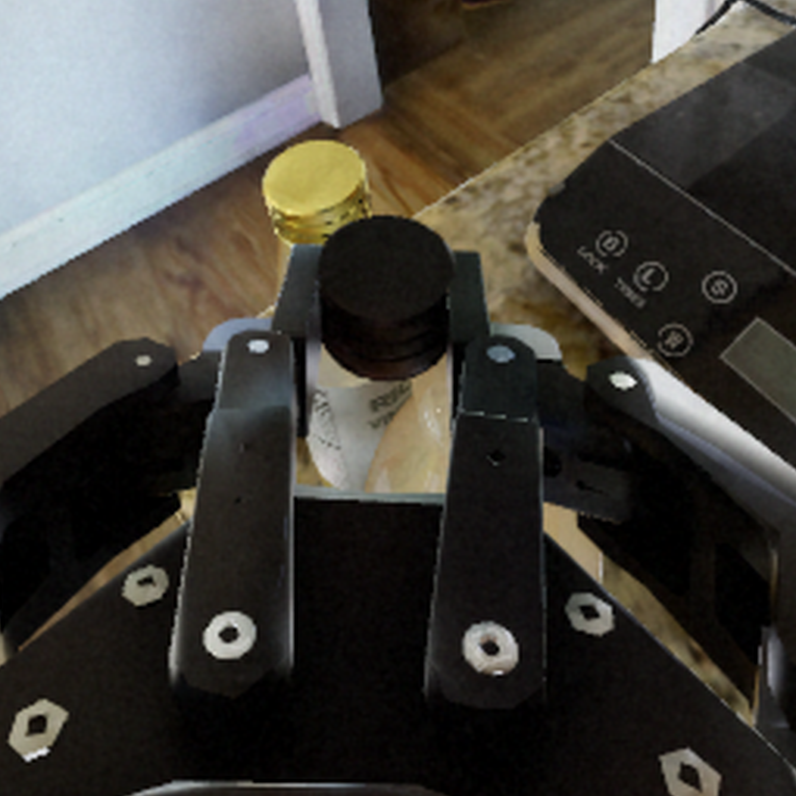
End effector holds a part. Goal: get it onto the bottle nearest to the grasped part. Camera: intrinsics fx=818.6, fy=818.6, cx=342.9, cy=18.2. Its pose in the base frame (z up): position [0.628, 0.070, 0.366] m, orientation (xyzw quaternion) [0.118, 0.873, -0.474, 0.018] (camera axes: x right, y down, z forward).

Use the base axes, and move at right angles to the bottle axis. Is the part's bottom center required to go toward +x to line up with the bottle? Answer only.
No

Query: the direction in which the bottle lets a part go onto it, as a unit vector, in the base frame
[0.00, 0.00, -1.00]

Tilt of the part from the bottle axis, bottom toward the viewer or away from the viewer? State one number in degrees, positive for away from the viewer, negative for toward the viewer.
-1

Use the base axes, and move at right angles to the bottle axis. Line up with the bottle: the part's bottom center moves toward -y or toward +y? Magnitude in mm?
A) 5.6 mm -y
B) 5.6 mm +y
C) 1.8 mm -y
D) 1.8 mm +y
D

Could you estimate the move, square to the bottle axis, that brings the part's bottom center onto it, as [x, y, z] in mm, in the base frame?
[-15.6, 1.8, 0.0]

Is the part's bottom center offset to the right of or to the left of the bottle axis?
Left

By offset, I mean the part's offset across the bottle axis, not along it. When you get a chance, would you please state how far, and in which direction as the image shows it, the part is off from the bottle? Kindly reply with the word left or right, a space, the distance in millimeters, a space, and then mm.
left 15.7 mm
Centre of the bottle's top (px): (463, 375)
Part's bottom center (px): (386, 321)
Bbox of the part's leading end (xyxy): [318, 267, 454, 382]
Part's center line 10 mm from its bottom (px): (385, 290)
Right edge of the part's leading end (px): (453, 316)
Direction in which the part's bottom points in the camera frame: [0.04, 0.84, 0.53]
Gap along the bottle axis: 24.5 mm
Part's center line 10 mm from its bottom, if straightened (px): (380, 291)
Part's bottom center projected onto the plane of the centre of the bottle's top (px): (398, 385)
